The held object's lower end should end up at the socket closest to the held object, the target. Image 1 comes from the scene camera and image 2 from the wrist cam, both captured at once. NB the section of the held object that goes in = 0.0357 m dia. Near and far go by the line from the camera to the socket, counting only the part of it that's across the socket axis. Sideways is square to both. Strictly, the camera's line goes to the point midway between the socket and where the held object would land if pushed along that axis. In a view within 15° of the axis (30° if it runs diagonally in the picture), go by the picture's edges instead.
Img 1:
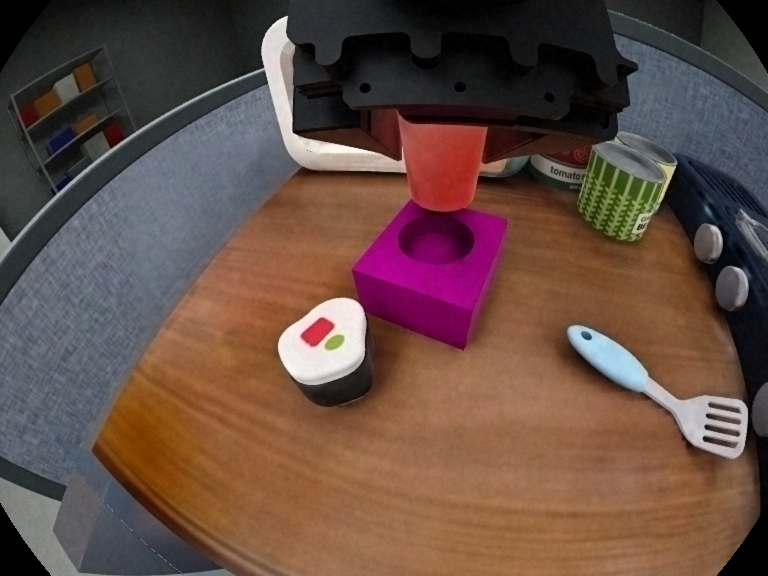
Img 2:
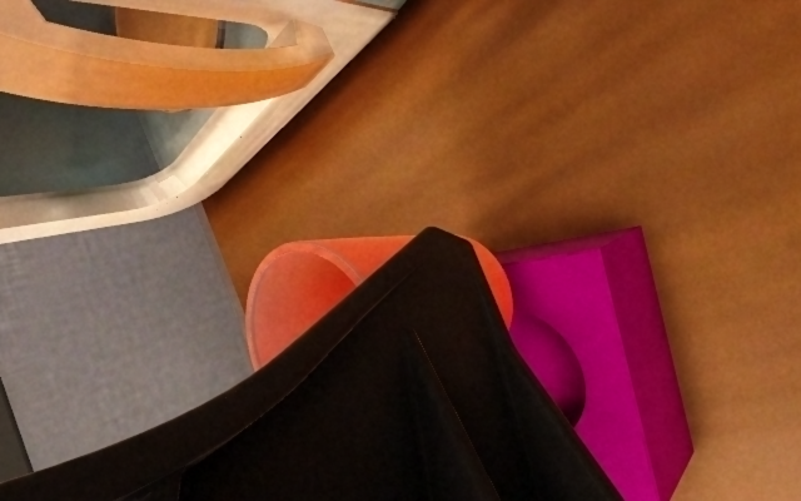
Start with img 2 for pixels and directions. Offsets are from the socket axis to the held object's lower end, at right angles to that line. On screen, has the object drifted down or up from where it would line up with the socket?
Up

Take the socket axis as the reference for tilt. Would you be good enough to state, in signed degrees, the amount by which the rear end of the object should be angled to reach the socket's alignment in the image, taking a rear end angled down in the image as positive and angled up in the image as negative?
+2°

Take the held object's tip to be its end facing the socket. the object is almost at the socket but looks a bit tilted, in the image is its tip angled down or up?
its tip is angled down.

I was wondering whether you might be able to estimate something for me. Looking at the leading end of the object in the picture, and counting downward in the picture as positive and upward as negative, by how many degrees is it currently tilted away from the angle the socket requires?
+2°
